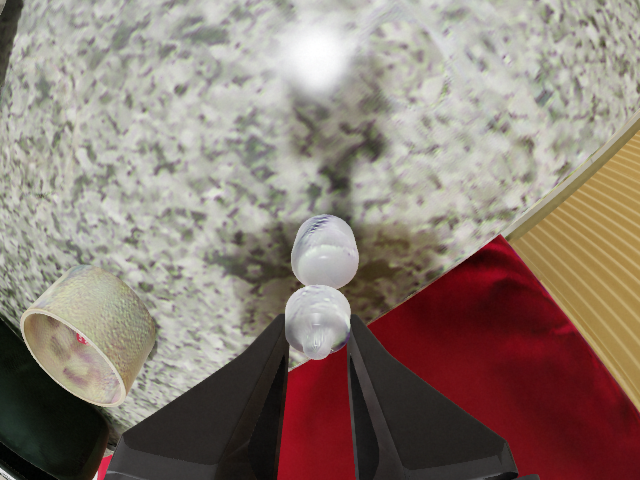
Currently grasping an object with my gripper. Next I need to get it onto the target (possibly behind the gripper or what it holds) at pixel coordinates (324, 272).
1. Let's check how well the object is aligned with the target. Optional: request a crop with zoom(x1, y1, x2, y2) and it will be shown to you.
zoom(250, 220, 430, 400)
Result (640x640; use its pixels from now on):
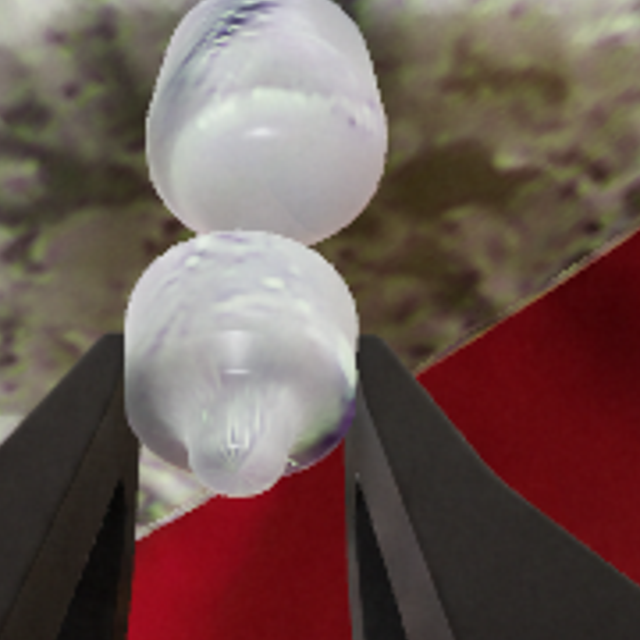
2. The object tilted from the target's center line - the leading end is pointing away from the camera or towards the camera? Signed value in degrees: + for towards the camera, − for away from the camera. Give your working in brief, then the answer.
If it were straight, the object would be seen about 38° from end-on
It's seen about 41° from end-on
Its back end leans 41 - 38 = 3° away from the camera, so its leading end points towards the camera
Answer: 3
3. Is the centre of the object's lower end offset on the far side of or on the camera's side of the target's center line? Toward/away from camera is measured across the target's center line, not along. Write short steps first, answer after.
Leading end at x=242, y=317, target at x=265, y=186
Gap along the axis ≈ 21.9 mm
Pushed straight on, it lands at x=247, y=199
Its miss has a component of 13.9 px away from the camera
Scale that way ≈ 7.3 px/mm
Offset = 13.9 / 7.3 = 1.9 mm
Answer: far side
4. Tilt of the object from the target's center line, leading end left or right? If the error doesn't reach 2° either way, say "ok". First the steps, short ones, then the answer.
Leading end at x=242, y=317
20 mm back along its center line: x=237, y=464
If it were straight, that would be at x=235, y=458
The difference has a component of 2.1 px right
At about 11.54 px/mm, that's 2.1 / 11.54 = 0.2 mm
Its back end leans asin(0.2 / 20) = 1° that way, so its leading end points left
Answer: ok
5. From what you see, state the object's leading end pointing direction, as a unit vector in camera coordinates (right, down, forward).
[0.01, -0.48, 0.88]
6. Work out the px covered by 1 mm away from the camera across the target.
7.4
